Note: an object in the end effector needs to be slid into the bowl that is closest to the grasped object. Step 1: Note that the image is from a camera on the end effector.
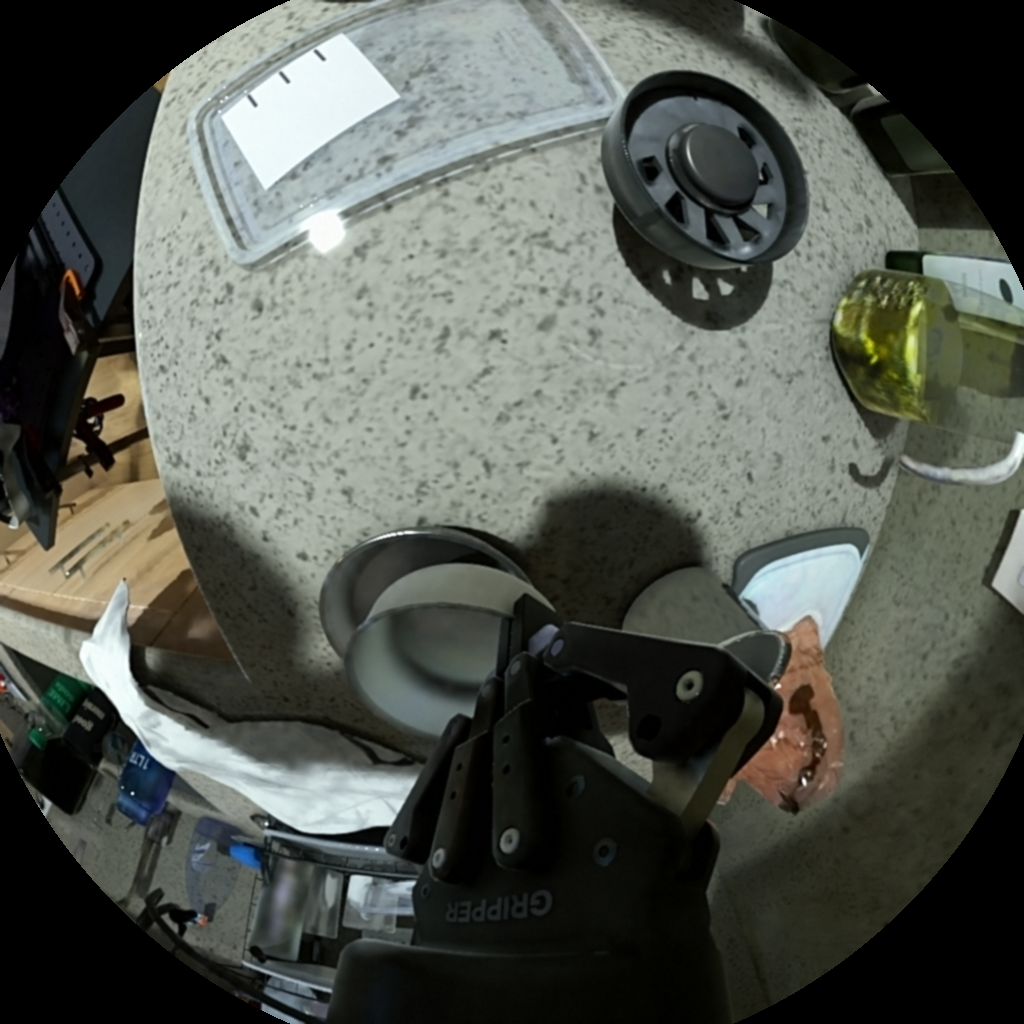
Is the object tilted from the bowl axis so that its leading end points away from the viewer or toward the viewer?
Toward
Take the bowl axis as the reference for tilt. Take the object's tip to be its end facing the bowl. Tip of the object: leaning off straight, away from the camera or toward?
Toward
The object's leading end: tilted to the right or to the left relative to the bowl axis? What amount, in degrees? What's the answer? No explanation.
7° right
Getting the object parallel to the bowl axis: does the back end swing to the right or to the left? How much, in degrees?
7° right
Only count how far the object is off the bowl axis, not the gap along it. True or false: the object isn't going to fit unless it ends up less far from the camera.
False
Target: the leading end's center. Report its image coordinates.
[468, 631]
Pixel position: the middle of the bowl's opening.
[428, 631]
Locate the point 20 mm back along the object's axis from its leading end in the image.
[464, 659]
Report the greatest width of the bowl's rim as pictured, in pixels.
213
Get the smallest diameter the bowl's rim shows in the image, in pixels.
158
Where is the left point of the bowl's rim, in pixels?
[324, 621]
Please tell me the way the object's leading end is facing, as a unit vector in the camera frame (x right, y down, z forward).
[0.02, -0.45, 0.89]
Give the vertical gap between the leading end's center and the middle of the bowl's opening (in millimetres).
12.1
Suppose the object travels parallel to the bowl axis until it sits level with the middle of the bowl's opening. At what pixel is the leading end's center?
[468, 617]
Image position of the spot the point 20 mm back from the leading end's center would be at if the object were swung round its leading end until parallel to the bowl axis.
[468, 658]
